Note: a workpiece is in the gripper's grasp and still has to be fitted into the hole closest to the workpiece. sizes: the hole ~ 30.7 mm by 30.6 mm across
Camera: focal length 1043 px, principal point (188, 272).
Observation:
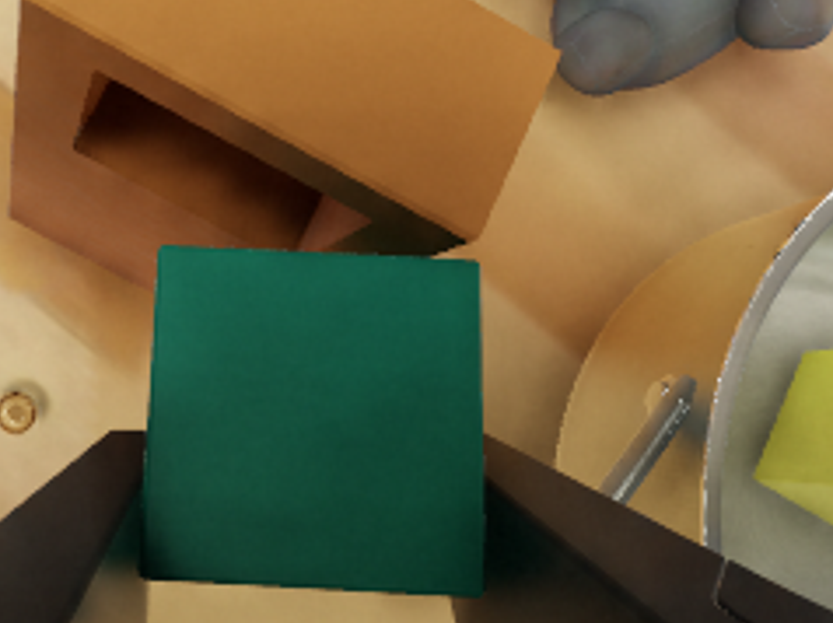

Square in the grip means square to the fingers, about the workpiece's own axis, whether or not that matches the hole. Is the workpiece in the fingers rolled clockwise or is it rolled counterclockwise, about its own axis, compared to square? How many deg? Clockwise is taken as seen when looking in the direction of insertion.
0°

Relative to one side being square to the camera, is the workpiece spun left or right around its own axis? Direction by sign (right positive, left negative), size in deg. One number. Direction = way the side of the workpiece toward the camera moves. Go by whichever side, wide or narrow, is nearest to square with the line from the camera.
5

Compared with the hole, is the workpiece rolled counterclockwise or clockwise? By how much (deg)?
12° counterclockwise

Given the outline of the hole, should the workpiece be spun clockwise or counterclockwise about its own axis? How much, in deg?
12° clockwise

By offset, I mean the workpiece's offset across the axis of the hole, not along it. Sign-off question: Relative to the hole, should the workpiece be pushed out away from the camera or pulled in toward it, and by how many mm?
Out away from the camera, 5.1 mm

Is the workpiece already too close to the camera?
Yes

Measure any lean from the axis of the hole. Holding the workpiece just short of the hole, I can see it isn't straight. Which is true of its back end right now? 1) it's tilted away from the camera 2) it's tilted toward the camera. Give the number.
2

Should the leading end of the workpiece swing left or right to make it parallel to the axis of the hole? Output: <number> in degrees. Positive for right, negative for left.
23

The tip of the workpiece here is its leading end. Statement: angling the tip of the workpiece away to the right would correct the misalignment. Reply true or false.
true

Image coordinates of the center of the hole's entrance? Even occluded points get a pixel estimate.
(205, 181)

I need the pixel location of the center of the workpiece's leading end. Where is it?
(303, 286)

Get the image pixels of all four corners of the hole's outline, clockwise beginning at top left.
(94, 68), (374, 221), (289, 265), (71, 149)

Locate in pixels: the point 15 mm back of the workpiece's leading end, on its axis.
(299, 432)

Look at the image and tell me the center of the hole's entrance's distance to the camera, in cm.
11.5 cm

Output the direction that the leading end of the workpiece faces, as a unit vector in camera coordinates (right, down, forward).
[0.05, -0.97, 0.24]

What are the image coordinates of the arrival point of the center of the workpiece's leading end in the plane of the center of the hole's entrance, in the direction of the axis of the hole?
(331, 227)
